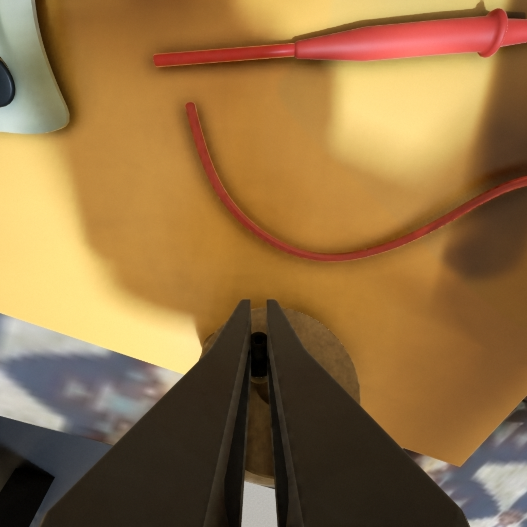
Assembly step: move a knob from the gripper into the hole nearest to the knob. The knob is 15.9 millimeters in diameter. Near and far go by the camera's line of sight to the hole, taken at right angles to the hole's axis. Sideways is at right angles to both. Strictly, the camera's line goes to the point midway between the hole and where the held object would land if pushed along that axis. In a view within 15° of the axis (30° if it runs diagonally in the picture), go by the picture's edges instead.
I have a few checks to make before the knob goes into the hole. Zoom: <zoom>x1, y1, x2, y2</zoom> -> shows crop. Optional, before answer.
<zoom>180, 270, 350, 440</zoom>
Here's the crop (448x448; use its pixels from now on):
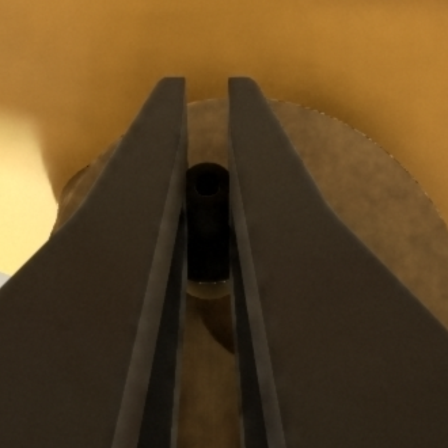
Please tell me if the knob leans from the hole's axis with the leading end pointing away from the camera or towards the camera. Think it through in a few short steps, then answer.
Leading end at x=209, y=264
20 mm back along its center line: x=207, y=187
If it were straight, that would be at x=234, y=207
The difference has a component of 4.7 px away from the camera
At about 7.65 px/mm, that's 4.7 / 7.65 = 0.6 mm
Its back end leans asin(0.6 / 20) = 2° that way, so its leading end points towards the camera
Final answer: towards
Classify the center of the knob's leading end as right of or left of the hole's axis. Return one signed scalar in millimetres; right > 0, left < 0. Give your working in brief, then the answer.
Leading end at x=209, y=264, hole at x=264, y=289
Gap along the axis ≈ 3.3 mm
Pushed straight in, it lands at x=206, y=272
Its miss has a component of 59.3 px left
Scale that way ≈ 7.19 px/mm
Offset = 59.3 / 7.19 = 8.2 mm
Final answer: -8.2
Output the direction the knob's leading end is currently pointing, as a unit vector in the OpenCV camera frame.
[0.01, 0.70, 0.72]
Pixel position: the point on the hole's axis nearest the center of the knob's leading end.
x=269, y=281
